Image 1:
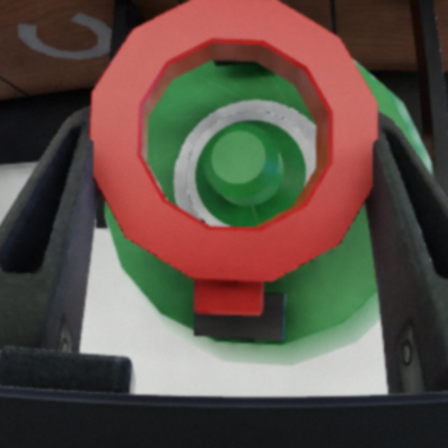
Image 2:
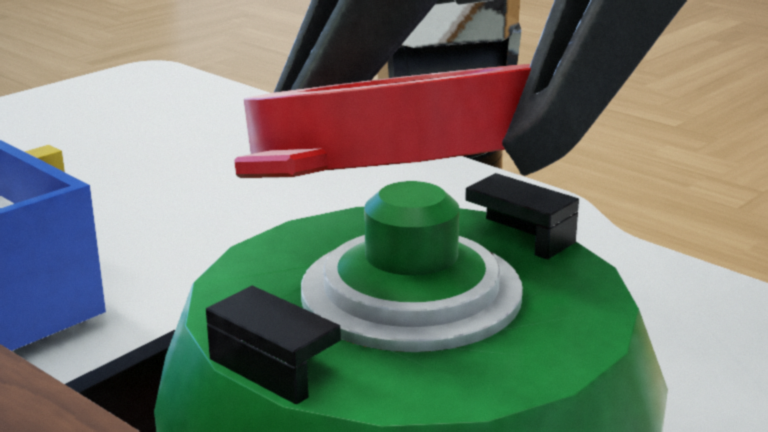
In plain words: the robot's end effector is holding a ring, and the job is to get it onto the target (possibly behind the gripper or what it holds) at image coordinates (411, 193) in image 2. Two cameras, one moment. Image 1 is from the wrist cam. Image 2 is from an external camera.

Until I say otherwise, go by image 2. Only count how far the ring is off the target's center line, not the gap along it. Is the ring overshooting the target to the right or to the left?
left

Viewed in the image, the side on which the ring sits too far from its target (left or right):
Left

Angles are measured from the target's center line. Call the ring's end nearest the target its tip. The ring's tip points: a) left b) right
b

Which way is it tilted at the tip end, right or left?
right

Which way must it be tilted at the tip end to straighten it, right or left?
left

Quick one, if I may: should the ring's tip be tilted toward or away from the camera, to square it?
Away

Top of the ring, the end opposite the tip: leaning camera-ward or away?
Away

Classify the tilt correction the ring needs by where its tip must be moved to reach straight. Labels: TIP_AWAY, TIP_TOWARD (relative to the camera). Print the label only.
TIP_AWAY
